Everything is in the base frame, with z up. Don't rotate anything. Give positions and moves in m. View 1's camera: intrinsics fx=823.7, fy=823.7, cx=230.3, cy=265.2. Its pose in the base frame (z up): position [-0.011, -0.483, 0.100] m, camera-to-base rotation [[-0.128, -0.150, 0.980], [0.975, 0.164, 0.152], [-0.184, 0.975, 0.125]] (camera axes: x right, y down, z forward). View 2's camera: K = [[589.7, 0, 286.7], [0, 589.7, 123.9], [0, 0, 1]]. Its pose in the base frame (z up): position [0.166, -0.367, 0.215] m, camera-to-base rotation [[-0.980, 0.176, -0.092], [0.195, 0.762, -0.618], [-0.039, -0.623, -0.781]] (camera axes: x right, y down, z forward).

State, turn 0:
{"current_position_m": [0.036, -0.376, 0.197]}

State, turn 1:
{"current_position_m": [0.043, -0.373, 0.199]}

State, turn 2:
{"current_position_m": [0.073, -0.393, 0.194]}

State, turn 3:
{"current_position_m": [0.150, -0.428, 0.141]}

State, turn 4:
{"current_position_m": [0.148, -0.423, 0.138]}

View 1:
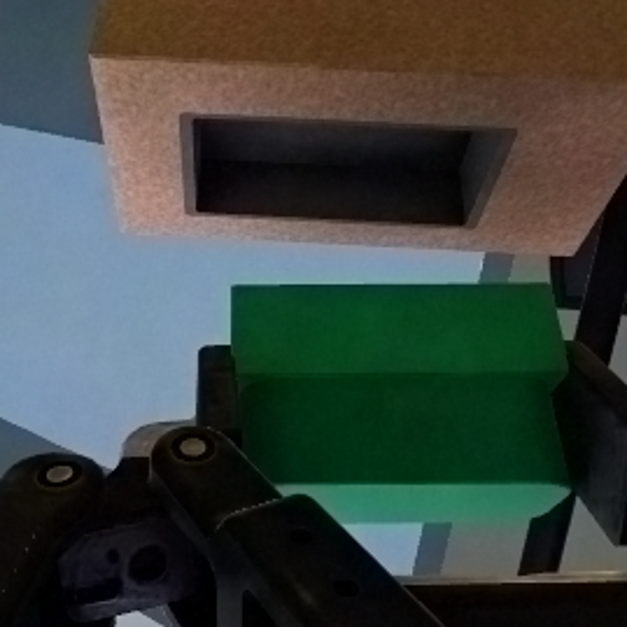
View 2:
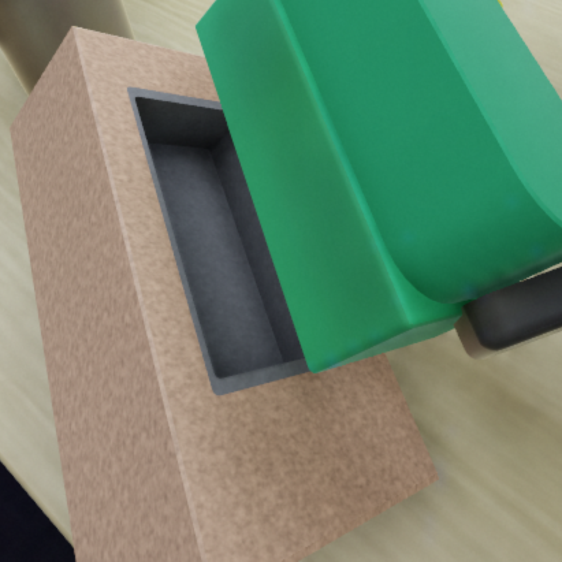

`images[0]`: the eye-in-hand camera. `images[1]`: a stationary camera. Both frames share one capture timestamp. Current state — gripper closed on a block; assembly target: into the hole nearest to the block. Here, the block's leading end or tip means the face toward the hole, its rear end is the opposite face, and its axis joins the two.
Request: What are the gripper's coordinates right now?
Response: [0.148, -0.423, 0.138]
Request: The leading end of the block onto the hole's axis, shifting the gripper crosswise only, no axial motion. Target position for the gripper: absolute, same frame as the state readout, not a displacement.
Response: [0.143, -0.434, 0.134]
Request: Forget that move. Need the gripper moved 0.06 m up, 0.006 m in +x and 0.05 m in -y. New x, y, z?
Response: [0.154, -0.473, 0.198]
